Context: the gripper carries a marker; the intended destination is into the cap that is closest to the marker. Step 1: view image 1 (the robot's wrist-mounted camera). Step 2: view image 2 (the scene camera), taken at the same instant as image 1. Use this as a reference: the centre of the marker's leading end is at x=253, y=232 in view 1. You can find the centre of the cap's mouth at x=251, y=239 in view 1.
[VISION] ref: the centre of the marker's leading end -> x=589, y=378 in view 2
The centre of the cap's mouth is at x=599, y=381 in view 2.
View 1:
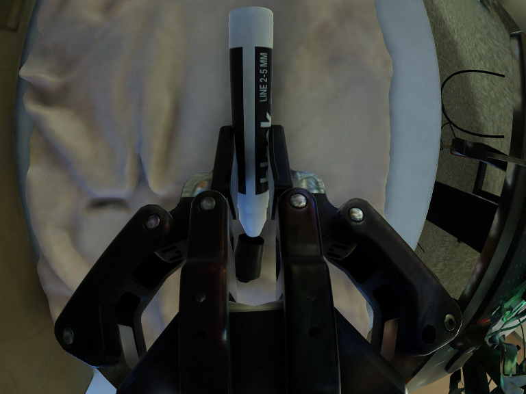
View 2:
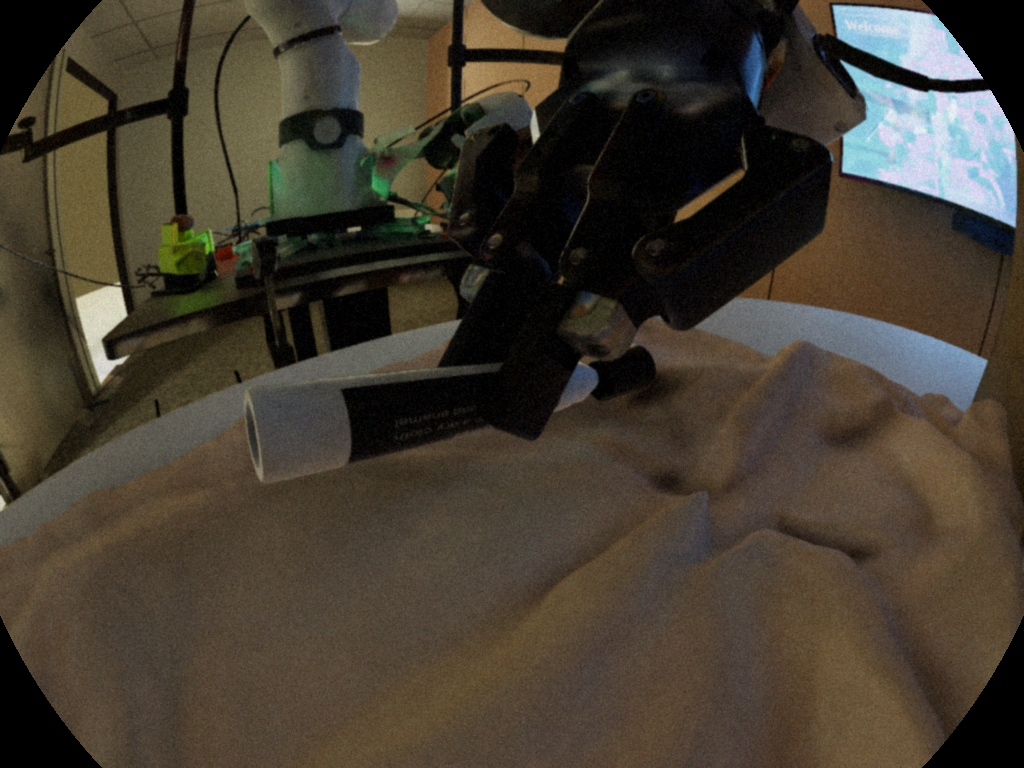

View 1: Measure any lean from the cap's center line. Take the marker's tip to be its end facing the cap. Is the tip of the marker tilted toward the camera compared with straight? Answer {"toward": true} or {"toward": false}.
{"toward": false}
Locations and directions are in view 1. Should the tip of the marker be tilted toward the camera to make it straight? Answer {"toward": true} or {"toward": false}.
{"toward": true}
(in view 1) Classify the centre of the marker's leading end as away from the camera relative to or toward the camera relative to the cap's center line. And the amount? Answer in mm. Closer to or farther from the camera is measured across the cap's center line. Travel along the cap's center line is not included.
Toward, 2.7 mm
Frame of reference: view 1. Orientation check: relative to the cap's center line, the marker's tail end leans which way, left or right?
Left
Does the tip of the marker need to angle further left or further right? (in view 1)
Further left
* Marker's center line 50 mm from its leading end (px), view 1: x=251, y=144
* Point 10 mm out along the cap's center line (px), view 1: x=254, y=223
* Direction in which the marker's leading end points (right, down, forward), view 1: [-0.01, 0.87, 0.50]
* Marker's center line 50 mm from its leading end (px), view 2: x=487, y=396
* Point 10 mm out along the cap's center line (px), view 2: x=579, y=388
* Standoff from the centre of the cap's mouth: 5.5 mm
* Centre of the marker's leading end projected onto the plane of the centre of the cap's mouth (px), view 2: x=599, y=374
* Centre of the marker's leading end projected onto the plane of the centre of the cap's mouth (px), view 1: x=251, y=241
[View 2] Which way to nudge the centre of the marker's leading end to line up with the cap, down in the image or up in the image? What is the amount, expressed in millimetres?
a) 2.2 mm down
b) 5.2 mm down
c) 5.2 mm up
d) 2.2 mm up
a
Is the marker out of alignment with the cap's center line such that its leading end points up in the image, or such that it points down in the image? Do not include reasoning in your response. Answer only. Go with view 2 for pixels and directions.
Down
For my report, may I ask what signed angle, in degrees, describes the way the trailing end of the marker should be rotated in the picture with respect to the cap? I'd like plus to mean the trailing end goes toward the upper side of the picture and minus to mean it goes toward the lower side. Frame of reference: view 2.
-5°
